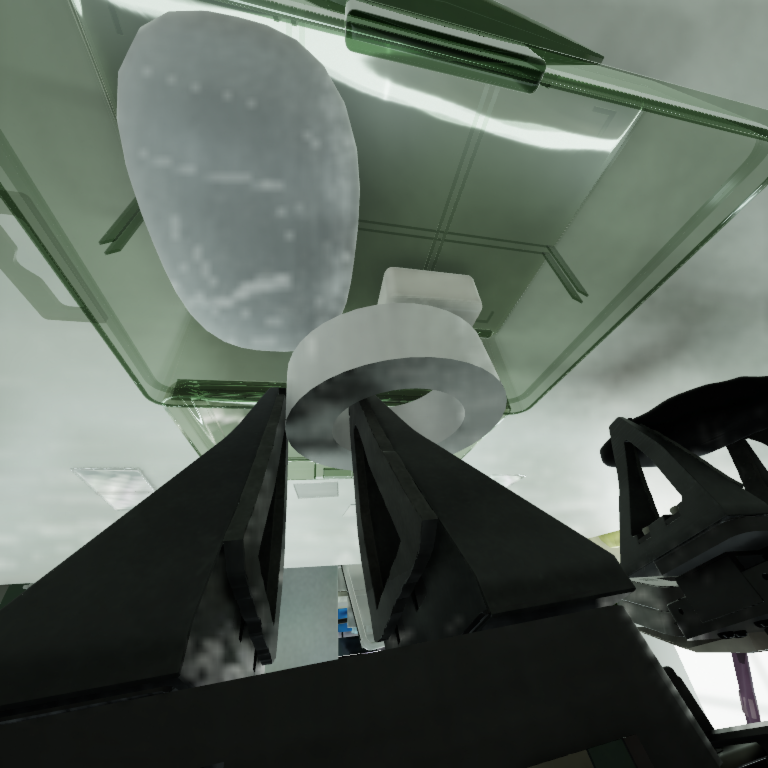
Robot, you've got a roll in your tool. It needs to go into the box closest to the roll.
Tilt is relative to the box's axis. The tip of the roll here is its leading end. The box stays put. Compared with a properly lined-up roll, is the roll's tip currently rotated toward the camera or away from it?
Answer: The tip is rotated 4° away from the camera.

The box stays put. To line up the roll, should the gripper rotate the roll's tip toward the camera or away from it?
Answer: Rotate the tip 4° toward the camera.

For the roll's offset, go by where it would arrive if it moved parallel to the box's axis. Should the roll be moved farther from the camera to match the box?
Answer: No

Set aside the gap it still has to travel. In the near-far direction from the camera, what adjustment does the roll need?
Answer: Move it nearer the camera.

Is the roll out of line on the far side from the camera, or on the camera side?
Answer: On the far side from the camera, 24.3 mm.

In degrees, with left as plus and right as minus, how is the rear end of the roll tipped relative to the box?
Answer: -4°
